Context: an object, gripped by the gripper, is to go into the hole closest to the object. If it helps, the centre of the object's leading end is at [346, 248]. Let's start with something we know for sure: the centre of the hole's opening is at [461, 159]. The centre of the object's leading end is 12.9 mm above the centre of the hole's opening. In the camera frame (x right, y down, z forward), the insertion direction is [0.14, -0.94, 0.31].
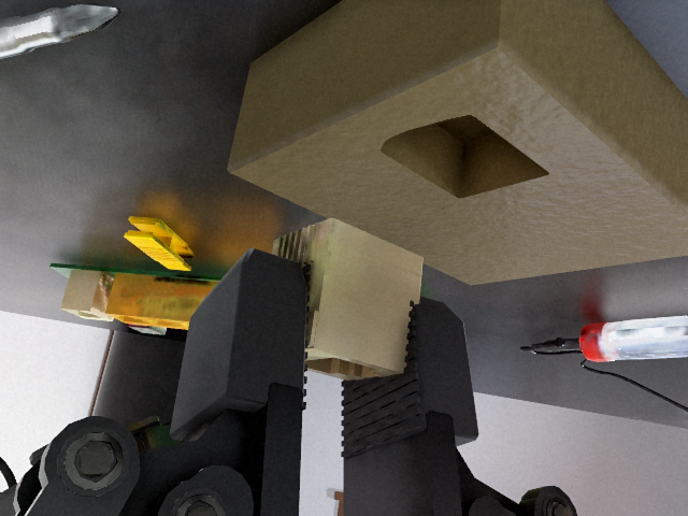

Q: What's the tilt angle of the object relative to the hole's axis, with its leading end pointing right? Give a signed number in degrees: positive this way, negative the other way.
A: -1
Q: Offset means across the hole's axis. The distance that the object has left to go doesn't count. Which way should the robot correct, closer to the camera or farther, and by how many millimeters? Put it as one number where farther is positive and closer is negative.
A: -3.8 mm
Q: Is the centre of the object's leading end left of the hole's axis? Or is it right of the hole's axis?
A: left
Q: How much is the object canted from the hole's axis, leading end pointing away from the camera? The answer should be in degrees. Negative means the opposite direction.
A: +1
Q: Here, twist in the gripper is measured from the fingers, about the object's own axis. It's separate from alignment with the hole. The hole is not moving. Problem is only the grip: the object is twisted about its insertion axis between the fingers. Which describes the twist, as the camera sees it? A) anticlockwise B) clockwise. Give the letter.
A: B
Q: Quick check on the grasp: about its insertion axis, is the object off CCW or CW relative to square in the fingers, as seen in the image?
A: CW
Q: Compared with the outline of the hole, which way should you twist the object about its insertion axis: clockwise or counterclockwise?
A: Twist it clockwise.
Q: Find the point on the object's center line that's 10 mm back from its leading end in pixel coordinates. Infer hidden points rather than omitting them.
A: [337, 321]
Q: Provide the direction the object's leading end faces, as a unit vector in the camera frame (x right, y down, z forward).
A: [0.12, -0.93, 0.34]
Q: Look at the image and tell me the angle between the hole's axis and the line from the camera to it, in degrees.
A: 61
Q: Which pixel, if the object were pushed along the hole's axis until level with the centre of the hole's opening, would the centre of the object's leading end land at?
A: [359, 162]
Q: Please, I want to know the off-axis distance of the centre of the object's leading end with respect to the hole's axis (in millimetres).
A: 14.2
